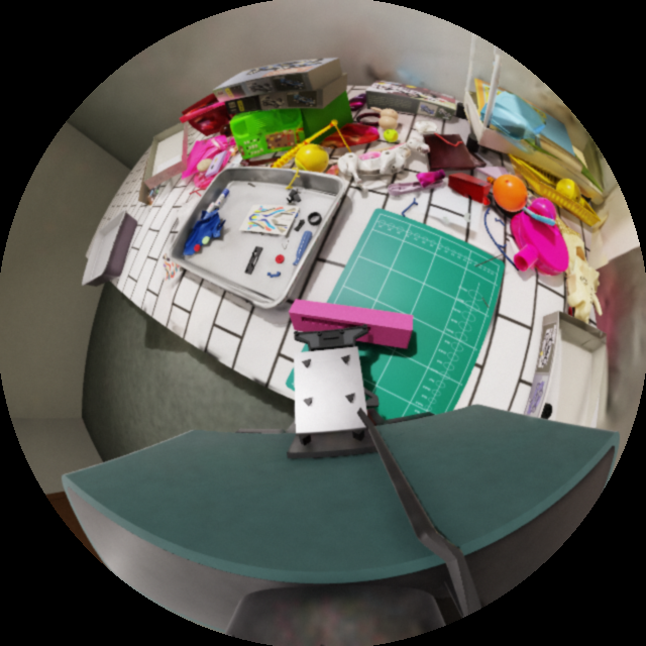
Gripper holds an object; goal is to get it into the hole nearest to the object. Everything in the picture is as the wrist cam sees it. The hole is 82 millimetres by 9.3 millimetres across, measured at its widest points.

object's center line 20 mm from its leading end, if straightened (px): (325, 343)

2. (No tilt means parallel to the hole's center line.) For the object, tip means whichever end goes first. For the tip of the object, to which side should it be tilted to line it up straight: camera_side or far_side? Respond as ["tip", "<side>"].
["tip", "camera_side"]

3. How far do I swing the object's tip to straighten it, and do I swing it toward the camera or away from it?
5.3°, toward the camera
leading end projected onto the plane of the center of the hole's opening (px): (334, 318)

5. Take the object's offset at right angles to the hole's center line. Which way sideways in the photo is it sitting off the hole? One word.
left

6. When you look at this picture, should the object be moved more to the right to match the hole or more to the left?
right
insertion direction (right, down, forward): [0.29, -0.73, 0.62]
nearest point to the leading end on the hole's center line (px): (331, 335)
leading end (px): (330, 329)
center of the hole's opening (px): (334, 324)

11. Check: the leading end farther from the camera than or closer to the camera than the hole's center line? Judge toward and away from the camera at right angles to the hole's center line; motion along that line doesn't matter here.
closer

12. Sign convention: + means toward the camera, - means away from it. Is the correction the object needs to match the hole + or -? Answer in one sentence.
The correction is -.
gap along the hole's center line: 15.9 mm
